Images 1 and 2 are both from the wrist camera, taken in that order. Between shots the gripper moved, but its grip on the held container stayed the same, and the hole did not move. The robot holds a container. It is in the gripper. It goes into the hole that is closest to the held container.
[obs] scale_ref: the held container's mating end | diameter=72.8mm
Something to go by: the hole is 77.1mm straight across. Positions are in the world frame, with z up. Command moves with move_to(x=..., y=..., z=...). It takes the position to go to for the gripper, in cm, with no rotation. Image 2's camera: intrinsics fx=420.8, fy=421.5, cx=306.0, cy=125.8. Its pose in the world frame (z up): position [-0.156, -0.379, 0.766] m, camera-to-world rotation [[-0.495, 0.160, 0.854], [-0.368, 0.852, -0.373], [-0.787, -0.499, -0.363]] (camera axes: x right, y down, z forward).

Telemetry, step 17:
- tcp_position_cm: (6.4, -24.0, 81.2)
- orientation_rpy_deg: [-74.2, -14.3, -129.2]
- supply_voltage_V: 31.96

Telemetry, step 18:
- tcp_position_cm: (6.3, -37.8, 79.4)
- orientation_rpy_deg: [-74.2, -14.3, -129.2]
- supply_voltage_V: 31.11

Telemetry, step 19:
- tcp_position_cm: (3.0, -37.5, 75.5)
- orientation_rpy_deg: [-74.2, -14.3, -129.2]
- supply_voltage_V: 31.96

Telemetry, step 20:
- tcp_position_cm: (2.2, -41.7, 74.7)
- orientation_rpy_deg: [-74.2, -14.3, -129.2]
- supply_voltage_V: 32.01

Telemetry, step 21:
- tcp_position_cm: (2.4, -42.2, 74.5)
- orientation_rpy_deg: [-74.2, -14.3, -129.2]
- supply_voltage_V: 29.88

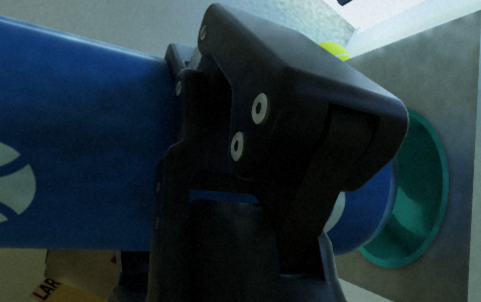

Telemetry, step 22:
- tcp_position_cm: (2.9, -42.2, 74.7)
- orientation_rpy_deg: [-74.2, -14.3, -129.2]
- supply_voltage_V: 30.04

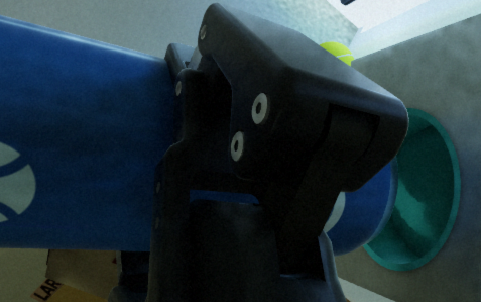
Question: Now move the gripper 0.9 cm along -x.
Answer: move_to(x=2.0, y=-42.2, z=74.7)
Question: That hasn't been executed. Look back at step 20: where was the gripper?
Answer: (2.2, -41.7, 74.7)
